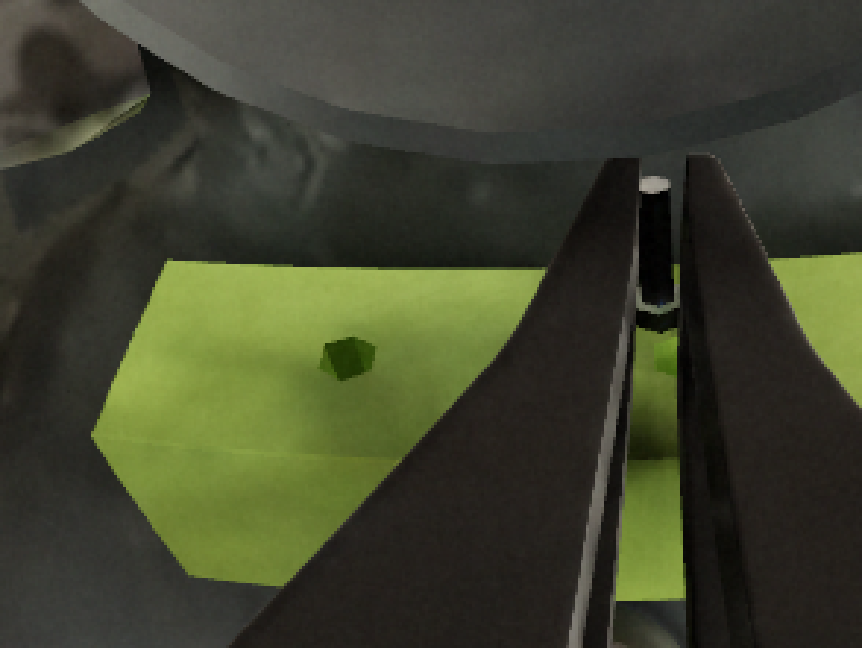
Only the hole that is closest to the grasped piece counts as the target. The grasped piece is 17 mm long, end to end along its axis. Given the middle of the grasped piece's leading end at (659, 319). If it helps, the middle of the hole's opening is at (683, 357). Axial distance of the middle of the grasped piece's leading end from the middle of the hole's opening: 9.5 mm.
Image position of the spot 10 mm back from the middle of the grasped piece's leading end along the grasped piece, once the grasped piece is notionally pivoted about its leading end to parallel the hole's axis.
(655, 254)
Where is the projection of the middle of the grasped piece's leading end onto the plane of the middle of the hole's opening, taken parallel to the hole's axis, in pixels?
(662, 374)
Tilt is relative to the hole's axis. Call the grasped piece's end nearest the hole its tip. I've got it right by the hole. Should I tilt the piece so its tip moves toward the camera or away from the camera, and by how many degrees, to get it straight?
Tip away from the camera, 13°
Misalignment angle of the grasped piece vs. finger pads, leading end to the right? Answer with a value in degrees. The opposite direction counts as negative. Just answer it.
5
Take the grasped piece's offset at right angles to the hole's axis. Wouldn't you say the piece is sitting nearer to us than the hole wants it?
Yes
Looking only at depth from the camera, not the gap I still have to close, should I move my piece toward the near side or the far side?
Toward the far side.
